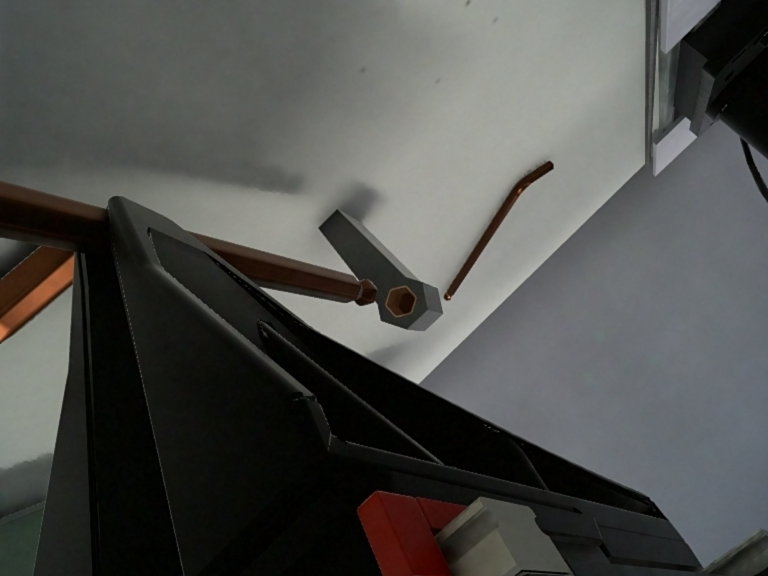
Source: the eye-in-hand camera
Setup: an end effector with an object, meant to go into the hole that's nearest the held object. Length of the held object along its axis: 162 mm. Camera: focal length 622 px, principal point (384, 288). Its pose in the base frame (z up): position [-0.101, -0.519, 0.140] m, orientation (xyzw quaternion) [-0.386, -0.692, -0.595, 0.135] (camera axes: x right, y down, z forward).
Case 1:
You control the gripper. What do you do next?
Swing the object's rear end 13 degrees towards the camera, pivoting on its leading end. Move the object 3 mm towards the camera. Then slide it straight in.

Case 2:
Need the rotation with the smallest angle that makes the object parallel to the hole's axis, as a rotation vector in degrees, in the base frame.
[-11, 1, -7]

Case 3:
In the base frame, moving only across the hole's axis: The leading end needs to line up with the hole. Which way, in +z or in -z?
+z

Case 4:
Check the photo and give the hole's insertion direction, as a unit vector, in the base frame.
[0.13, 0.99, 0.00]

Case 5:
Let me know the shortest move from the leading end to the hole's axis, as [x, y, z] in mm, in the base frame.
[-2.0, 0.3, 2.7]
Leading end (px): (370, 294)
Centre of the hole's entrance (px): (400, 301)
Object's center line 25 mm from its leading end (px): (325, 283)
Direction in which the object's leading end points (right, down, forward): [0.48, 0.13, 0.87]
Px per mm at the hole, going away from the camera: 2.7
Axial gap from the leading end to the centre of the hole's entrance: 25 mm
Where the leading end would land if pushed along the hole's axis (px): (391, 299)
